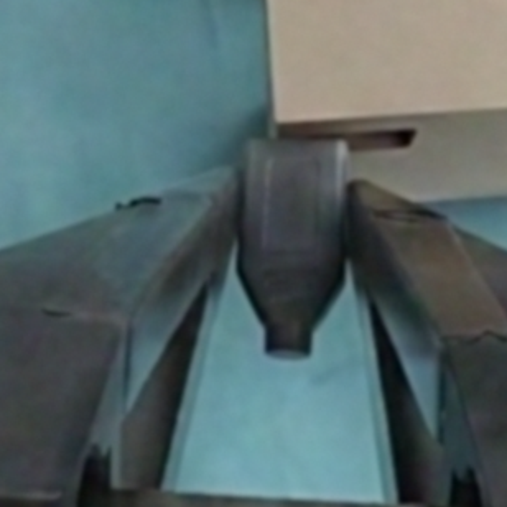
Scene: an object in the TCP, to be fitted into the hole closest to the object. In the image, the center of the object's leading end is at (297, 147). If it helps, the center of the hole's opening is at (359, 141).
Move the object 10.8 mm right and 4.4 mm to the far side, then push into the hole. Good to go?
No. Swing the object's back end 6° right and 7° to the far side, pivoting on its leading end. Turn it 6° clockwise, as seen from its back end. Then make that move, and guide it straight in.
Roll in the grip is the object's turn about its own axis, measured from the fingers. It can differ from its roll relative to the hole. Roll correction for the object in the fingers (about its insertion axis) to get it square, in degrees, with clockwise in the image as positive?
6°
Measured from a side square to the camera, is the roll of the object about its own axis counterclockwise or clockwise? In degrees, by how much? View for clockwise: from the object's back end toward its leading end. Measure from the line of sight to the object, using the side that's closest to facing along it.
6° counterclockwise
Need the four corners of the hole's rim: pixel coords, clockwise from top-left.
(305, 135), (418, 128), (409, 147), (303, 155)
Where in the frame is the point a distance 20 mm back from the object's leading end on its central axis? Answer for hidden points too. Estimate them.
(292, 261)
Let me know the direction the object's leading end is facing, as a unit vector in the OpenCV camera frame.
[0.05, -0.89, 0.46]
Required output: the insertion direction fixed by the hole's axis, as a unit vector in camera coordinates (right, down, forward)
[-0.07, -0.93, 0.35]
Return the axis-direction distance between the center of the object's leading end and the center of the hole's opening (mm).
1.3
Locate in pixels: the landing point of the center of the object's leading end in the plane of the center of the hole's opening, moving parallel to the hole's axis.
(296, 140)
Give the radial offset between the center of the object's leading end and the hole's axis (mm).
11.7
